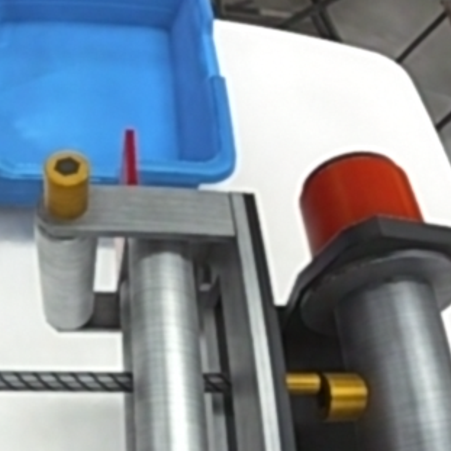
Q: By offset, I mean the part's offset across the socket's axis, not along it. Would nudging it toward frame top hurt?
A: Yes

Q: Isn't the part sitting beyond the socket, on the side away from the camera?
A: No

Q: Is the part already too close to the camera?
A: Yes
